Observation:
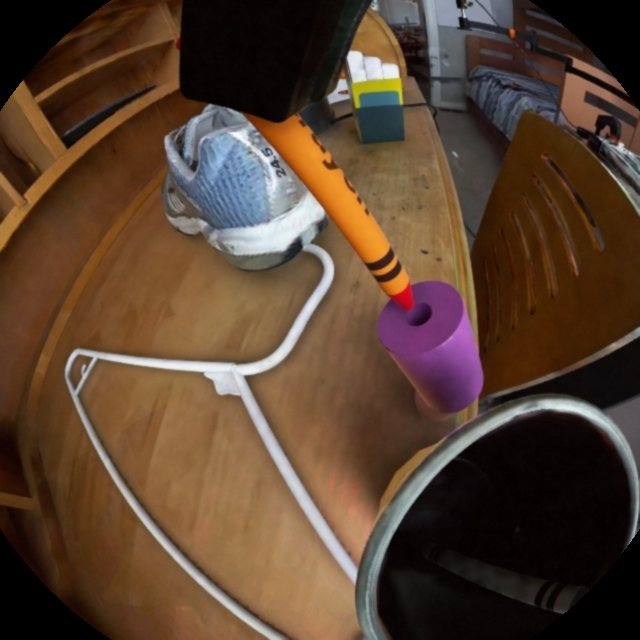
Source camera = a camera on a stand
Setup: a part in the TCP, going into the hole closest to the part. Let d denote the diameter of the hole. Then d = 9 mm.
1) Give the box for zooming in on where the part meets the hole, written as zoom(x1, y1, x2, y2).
zoom(330, 210, 470, 350)
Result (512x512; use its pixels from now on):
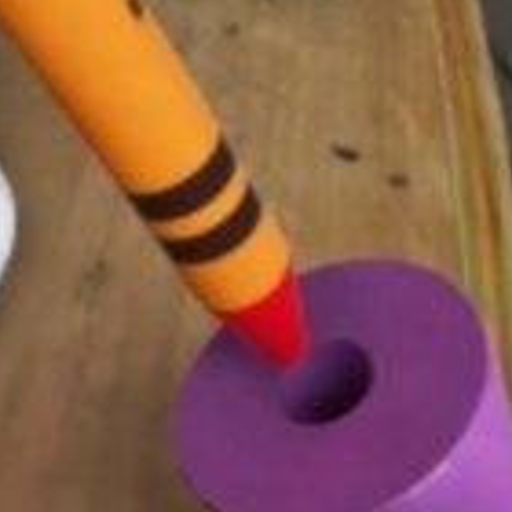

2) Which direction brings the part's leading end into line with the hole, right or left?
Right

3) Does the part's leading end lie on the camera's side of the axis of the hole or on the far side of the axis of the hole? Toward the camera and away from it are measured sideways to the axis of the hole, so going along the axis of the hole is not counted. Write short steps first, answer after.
Leading end at (291, 354), hole at (323, 381)
Gap along the axis ≈ 2.4 mm
Pushed straight in, it lands at (301, 372)
Its miss has a component of 19.2 px away from the camera
Scale that way ≈ 8.33 px/mm
Offset = 19.2 / 8.33 = 2.3 mm
Final answer: Far side

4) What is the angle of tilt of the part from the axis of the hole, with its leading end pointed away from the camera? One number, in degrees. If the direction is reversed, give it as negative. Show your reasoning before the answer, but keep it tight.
If it were straight, the part would be seen about 47° from end-on
It's seen about 43° from end-on
Its rear end leans 47 - 43 = 4° towards the camera, so its leading end points away from the camera
Final answer: +4

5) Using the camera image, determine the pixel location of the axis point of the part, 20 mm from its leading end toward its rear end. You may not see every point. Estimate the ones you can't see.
(189, 188)

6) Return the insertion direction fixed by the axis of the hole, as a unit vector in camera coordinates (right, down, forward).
[0.57, 0.60, 0.55]

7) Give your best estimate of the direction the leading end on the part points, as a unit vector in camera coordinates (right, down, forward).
[0.58, 0.55, 0.60]

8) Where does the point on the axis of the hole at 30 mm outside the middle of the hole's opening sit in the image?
(160, 98)

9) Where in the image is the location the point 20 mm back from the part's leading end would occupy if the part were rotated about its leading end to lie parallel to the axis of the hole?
(186, 178)
